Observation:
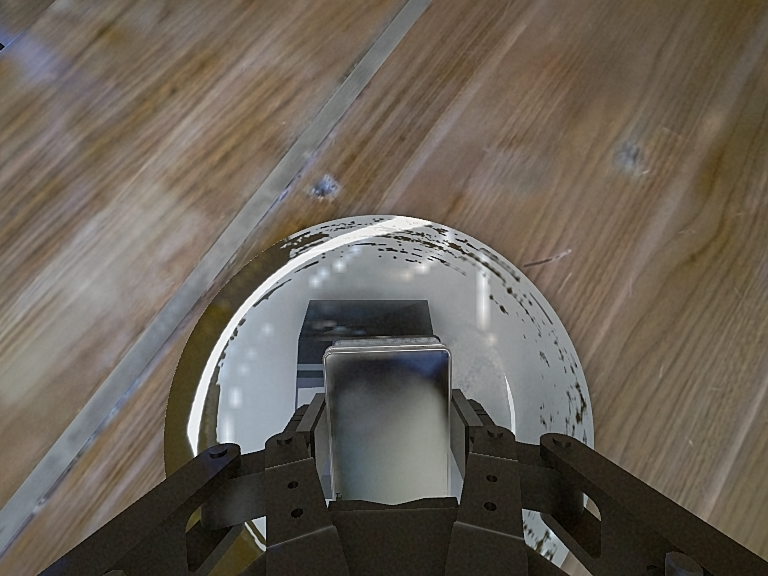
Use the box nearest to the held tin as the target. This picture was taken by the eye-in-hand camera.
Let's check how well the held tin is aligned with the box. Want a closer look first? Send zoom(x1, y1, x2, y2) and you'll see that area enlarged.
zoom(190, 210, 530, 550)
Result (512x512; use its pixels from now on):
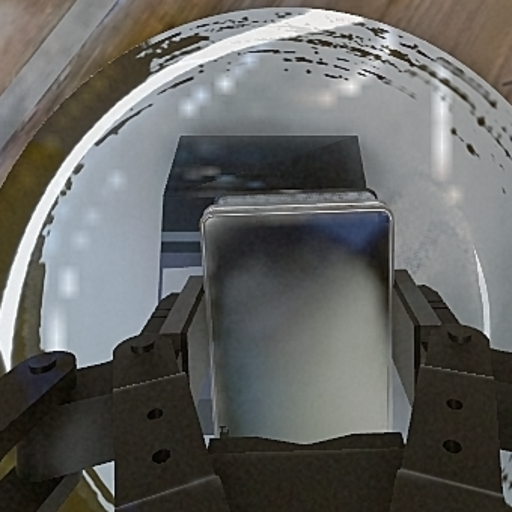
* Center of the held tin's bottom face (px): [298, 297]
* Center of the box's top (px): [264, 309]
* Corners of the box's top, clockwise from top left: [161, 192], [369, 192], [376, 436], [149, 437]
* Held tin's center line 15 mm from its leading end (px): [300, 326]
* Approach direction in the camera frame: [0.00, 0.19, 0.98]
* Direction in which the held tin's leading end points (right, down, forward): [-0.01, -0.19, 0.98]

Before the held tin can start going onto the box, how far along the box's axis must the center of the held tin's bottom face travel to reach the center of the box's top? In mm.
Can't tell exactly when looking along the axis: roughly 11 to 31 mm. A side view would settle it.
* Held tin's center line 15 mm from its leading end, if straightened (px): [299, 307]
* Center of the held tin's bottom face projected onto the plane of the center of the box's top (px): [297, 286]

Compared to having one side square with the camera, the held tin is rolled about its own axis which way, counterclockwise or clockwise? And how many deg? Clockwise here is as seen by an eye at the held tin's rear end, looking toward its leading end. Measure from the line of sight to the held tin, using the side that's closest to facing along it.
1° clockwise

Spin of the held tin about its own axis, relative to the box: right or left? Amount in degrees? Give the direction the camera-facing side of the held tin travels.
2° left

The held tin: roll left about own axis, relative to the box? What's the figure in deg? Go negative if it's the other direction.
2

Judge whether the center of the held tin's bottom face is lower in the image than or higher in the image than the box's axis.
Higher

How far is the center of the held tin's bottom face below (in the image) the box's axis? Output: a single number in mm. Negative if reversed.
-7.7

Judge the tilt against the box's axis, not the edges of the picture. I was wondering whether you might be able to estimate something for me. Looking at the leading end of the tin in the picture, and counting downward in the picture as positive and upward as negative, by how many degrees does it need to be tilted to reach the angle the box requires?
+21°
